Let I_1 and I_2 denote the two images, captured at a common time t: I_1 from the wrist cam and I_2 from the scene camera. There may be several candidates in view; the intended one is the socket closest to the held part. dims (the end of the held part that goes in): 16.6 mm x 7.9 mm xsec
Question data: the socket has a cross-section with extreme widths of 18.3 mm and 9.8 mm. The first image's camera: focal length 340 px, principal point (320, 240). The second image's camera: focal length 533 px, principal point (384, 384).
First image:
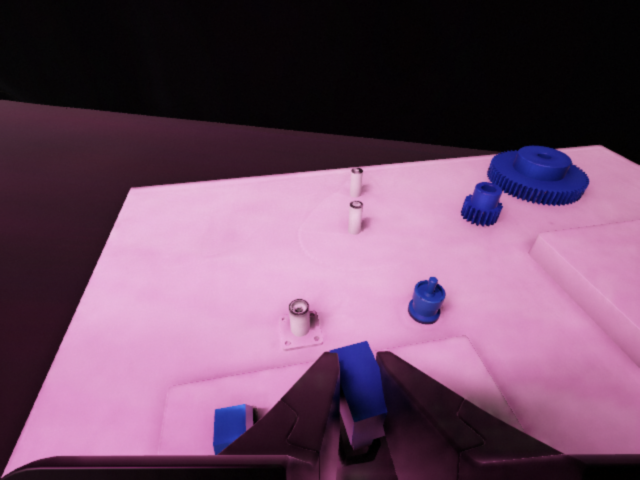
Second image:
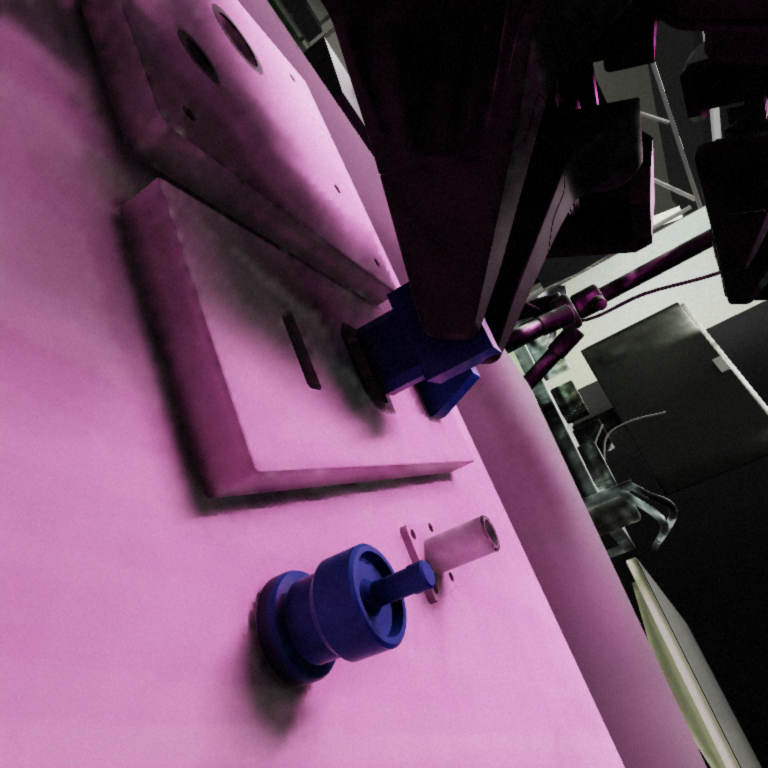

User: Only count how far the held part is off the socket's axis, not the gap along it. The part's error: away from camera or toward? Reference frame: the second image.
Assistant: Toward the camera.
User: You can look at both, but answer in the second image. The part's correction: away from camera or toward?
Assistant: Away from the camera.
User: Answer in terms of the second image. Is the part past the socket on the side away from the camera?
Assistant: No
